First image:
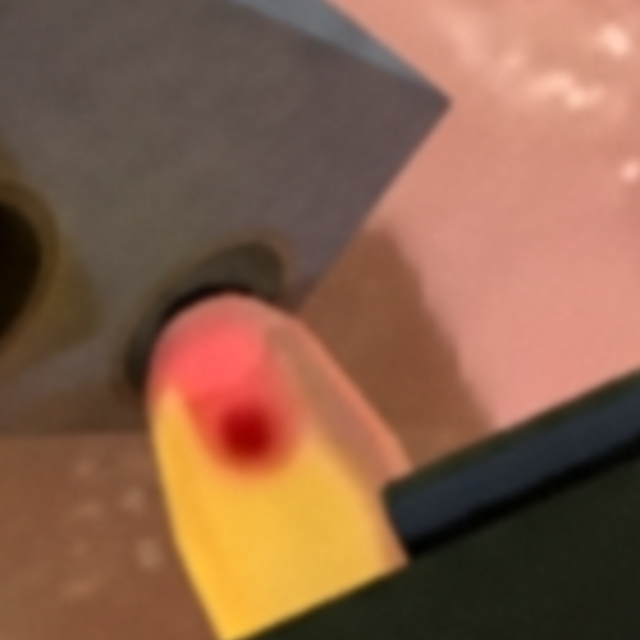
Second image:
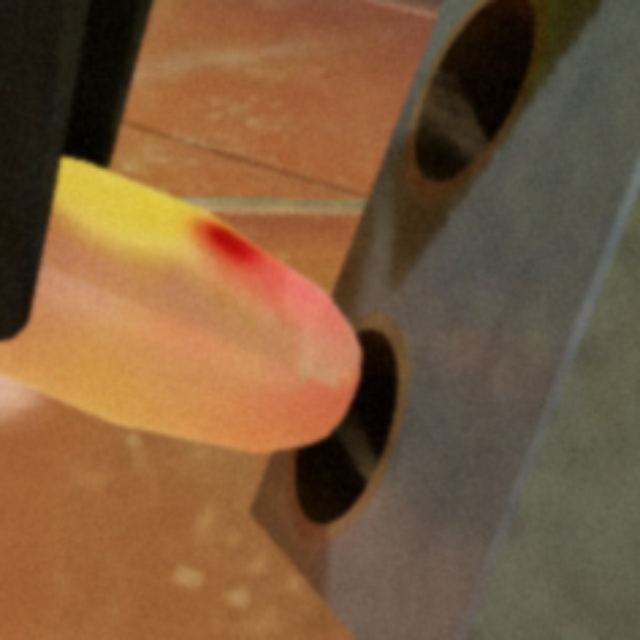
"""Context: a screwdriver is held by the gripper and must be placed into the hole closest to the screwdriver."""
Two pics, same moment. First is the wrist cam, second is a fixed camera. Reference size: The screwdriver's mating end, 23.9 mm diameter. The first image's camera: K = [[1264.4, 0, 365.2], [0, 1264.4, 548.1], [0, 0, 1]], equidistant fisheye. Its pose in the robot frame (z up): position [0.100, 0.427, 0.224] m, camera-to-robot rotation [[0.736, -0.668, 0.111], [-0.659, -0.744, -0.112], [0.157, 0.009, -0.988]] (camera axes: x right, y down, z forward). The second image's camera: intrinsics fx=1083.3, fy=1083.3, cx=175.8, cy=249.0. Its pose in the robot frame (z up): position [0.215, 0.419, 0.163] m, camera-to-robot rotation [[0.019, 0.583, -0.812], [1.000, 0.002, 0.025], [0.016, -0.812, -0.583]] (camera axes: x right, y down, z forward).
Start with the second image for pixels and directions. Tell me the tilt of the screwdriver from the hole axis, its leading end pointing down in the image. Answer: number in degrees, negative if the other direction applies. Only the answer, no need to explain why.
4
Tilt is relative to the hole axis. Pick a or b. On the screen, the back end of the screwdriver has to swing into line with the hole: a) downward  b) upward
a
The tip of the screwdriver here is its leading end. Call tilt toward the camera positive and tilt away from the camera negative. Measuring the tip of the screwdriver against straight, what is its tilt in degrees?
+17°
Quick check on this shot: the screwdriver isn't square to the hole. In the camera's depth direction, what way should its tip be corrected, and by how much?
Away from the camera, 17°
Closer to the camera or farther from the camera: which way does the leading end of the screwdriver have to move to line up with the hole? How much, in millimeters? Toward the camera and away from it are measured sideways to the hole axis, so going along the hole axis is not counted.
farther, 2.4 mm
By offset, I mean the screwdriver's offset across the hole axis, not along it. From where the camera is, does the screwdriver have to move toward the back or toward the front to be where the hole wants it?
back
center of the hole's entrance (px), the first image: [205, 322]
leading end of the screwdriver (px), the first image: [200, 313]
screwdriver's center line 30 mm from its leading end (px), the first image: [306, 533]
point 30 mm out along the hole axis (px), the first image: [363, 489]
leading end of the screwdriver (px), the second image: [352, 397]
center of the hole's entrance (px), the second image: [343, 424]
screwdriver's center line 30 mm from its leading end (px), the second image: [122, 301]
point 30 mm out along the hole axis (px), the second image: [115, 346]
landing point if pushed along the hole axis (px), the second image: [360, 399]
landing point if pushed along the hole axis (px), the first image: [195, 307]
